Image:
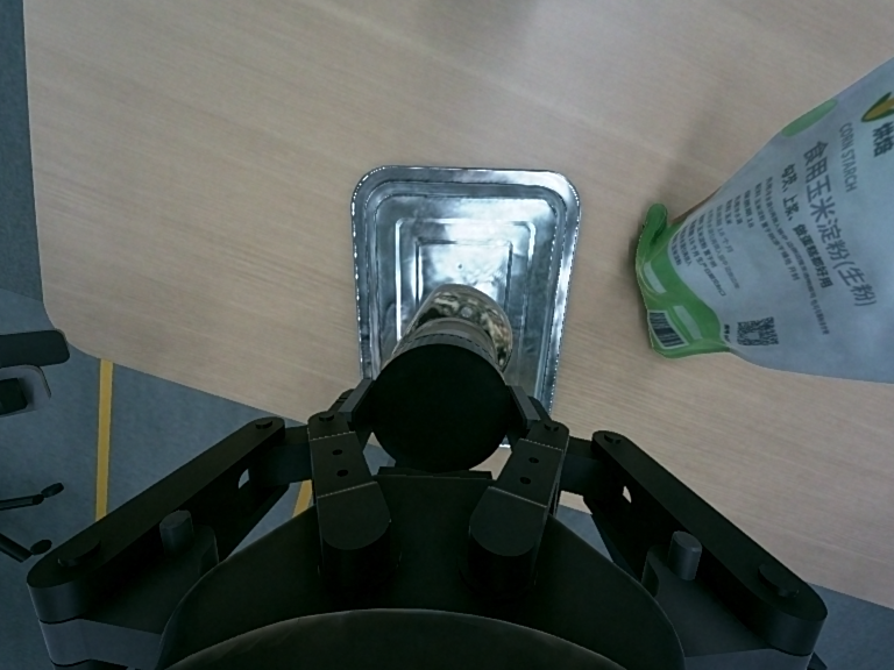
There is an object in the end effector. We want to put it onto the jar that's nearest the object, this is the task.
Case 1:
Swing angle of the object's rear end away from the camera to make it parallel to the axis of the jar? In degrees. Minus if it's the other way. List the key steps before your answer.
Leading end at (441, 395)
10 mm back along its center line: (440, 403)
If it were straight, that would be at (440, 405)
The difference has a component of 1.6 px nearer to the camera
At about 1.9 px/mm, that's 1.6 / 1.9 = 0.8 mm
Its rear end leans asin(0.8 / 10) = 5° that way, so its leading end points further from the camera
Answer: 5
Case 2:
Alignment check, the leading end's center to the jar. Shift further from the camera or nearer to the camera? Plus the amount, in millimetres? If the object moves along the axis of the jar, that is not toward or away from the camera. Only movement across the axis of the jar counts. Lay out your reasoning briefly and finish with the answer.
Leading end at (441, 395), jar at (448, 373)
Gap along the axis ≈ 33.6 mm
Pushed straight on, it lands at (443, 367)
Its miss has a component of 5.1 px nearer to the camera
Scale that way ≈ 1.53 px/mm
Offset = 5.1 / 1.53 = 3.3 mm
Answer: Further, 3.3 mm
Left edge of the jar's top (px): (402, 370)
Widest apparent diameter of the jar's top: 92 px
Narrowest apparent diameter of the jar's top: 83 px
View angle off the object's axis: 24°
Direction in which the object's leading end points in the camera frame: [0.01, -0.22, 0.97]
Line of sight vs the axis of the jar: 25°
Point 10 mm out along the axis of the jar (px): (448, 380)
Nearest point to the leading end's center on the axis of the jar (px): (447, 401)
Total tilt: 5°
